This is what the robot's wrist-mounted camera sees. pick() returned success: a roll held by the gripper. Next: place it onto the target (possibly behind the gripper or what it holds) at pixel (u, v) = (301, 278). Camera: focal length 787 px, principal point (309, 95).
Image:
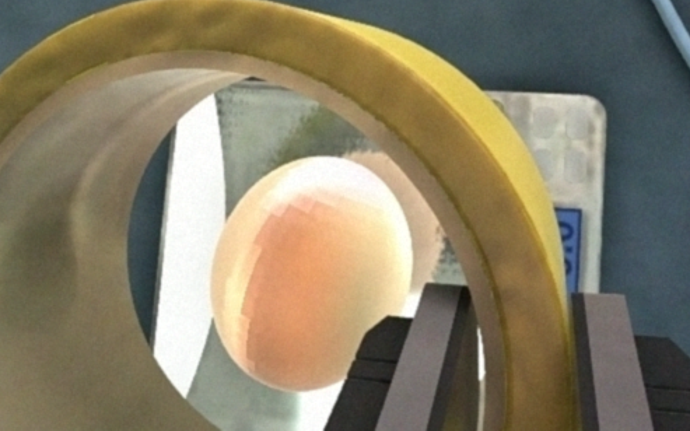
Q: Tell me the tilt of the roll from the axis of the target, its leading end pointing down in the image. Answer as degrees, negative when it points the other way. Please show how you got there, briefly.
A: Leading end at (303, 267)
50 mm back along its center line: (198, 350)
If it were straight, that would be at (259, 302)
The difference has a component of 51.4 px down in the image
At about 7.2 px/mm, that's 51.4 / 7.2 = 7.1 mm
Its rear end leans asin(7.1 / 50) = 8° that way, so its leading end points up in the image
Answer: -8
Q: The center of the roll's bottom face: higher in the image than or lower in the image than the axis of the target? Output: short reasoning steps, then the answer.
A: Leading end at (303, 267), target at (301, 278)
Gap along the axis ≈ 16.1 mm
Pushed straight on, it lands at (311, 260)
Its miss has a component of 18.3 px up in the image
Scale that way ≈ 4.54 px/mm
Offset = 18.3 / 4.54 = 4.0 mm
Answer: Higher
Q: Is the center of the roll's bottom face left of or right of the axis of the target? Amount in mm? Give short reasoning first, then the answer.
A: Leading end at (303, 267), target at (301, 278)
Gap along the axis ≈ 16.1 mm
Pushed straight on, it lands at (311, 260)
Its miss has a component of 10.8 px right
Scale that way ≈ 4.42 px/mm
Offset = 10.8 / 4.42 = 2.4 mm
Answer: 2.4 mm right
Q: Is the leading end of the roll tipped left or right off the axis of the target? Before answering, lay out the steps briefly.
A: Leading end at (303, 267)
50 mm back along its center line: (198, 350)
If it were straight, that would be at (259, 302)
The difference has a component of 63.1 px left
At about 6.88 px/mm, that's 63.1 / 6.88 = 9.2 mm
Its rear end leans asin(9.2 / 50) = 11° that way, so its leading end points right
Answer: Right
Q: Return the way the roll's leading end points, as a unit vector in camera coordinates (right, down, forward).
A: [0.29, -0.03, 0.96]
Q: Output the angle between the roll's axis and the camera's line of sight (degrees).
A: 22
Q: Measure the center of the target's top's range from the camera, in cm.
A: 18.1 cm
